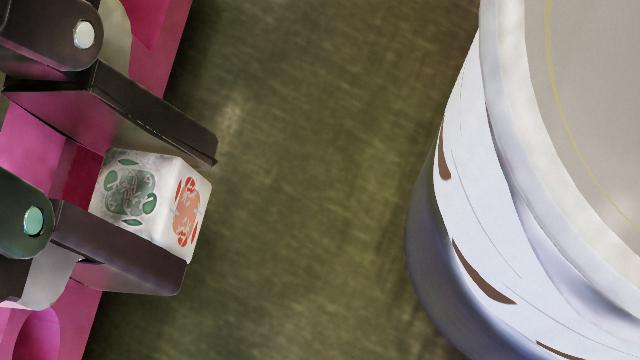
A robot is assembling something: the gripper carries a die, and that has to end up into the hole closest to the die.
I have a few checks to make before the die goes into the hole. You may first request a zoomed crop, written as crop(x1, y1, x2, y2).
crop(0, 40, 320, 360)
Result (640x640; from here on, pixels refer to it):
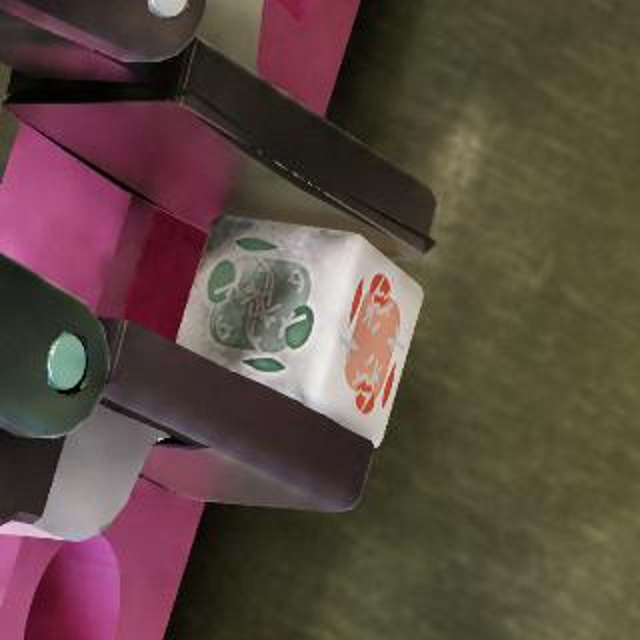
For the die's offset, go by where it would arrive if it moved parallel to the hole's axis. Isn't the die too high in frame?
No
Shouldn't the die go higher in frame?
Yes
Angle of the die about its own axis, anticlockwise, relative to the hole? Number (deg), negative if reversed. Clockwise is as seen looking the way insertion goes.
0
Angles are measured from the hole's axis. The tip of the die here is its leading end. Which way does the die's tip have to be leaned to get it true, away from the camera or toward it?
Toward
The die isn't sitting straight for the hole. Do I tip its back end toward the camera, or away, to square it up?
Away
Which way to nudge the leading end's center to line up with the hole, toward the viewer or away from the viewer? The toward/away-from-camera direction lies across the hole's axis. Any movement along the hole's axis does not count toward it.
Away
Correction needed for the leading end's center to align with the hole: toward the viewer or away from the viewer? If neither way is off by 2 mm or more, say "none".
Away
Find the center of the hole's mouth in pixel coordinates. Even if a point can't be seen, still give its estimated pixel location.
(187, 260)
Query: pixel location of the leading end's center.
(221, 321)
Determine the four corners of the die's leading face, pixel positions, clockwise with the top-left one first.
(209, 208), (282, 266), (234, 431), (158, 378)
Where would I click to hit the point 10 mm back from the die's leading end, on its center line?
(320, 338)
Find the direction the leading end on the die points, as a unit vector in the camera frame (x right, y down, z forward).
[-0.91, -0.15, 0.39]
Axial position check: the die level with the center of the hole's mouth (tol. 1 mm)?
No
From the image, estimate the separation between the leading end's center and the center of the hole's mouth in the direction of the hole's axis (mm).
8.5
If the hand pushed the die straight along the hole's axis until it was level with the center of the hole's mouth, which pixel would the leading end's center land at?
(139, 304)
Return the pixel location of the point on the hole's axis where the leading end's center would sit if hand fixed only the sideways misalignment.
(268, 276)
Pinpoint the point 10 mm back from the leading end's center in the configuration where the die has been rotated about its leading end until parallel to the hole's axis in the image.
(321, 340)
